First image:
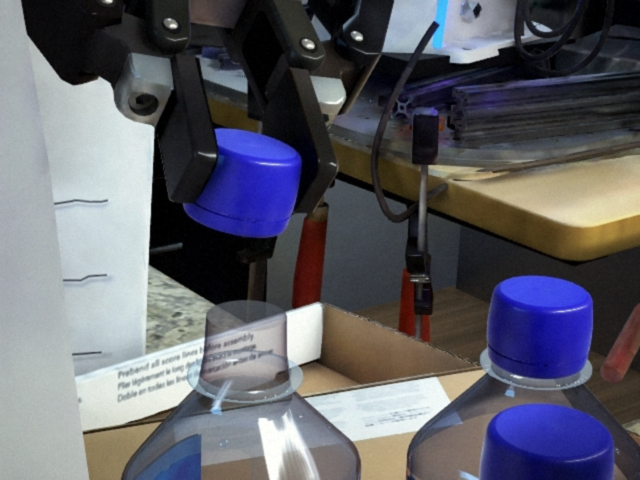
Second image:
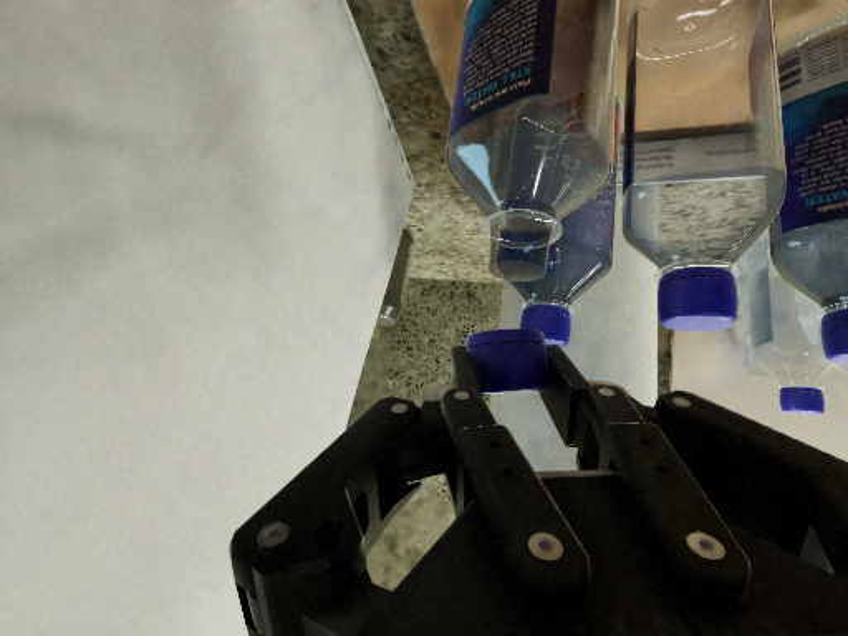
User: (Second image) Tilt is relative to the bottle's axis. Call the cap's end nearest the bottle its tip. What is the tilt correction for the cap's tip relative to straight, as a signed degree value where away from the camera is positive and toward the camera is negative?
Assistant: +6°
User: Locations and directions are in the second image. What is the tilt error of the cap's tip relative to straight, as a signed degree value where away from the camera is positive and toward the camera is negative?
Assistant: -6°
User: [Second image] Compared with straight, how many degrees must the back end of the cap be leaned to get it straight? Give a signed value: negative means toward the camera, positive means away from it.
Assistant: -6°
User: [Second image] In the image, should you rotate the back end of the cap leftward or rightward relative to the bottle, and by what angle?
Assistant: Leftward, 10°
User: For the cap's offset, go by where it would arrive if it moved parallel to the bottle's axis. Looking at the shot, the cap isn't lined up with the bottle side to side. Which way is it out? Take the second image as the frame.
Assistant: Left
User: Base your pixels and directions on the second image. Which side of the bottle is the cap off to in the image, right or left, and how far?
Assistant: Left, 2.5 mm
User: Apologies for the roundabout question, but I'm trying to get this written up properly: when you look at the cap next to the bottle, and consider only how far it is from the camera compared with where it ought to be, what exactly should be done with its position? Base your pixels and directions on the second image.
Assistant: Move it farther from the camera
